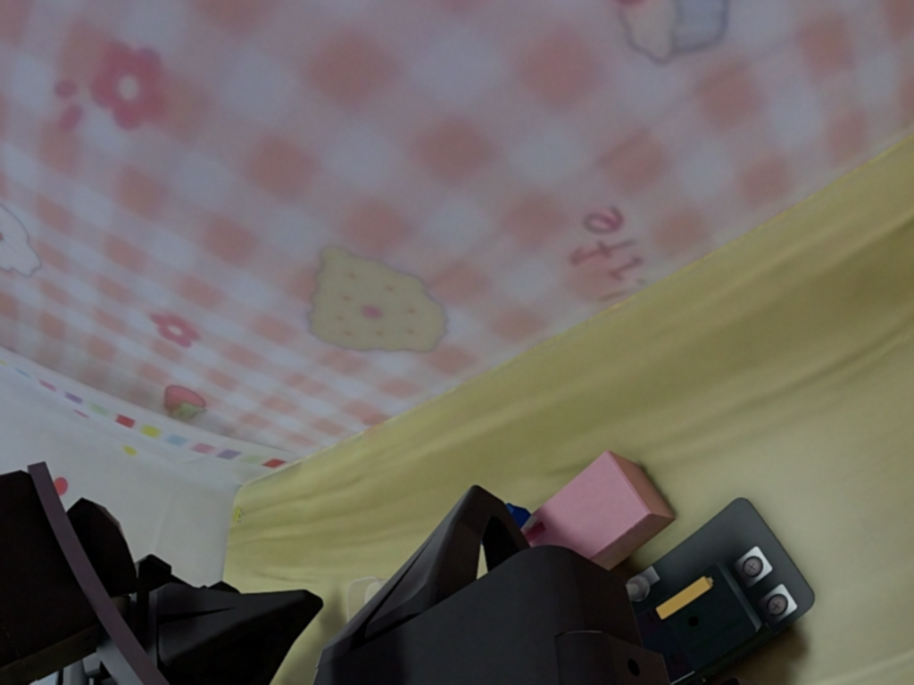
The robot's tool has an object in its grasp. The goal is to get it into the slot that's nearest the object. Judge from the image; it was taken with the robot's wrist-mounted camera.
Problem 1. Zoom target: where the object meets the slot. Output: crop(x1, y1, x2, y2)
crop(480, 470, 580, 570)
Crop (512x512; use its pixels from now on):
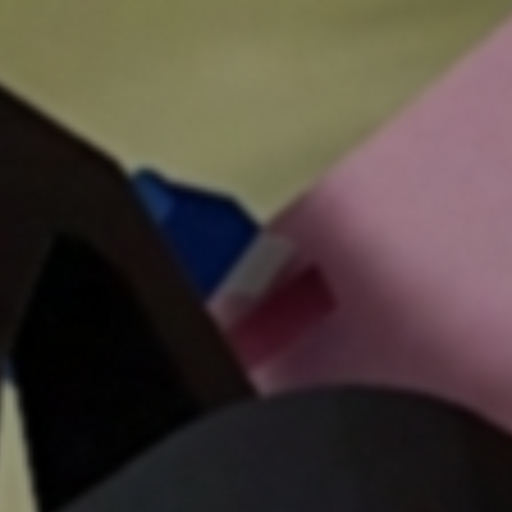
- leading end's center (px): (240, 315)
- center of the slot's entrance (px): (235, 353)
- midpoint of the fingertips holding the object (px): (29, 133)
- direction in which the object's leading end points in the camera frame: [0.71, 0.42, 0.56]

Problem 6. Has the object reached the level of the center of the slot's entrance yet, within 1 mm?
yes
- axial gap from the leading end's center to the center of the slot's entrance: 0.0 cm
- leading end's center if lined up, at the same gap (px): (234, 353)
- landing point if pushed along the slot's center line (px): (241, 315)

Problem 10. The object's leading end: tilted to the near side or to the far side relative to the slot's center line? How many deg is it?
1° to the near side

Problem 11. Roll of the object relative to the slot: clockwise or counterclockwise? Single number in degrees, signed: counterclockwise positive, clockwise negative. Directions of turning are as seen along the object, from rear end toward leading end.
17

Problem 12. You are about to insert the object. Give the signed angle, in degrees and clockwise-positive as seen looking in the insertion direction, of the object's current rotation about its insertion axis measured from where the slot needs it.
-17°
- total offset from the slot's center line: 0.3 cm
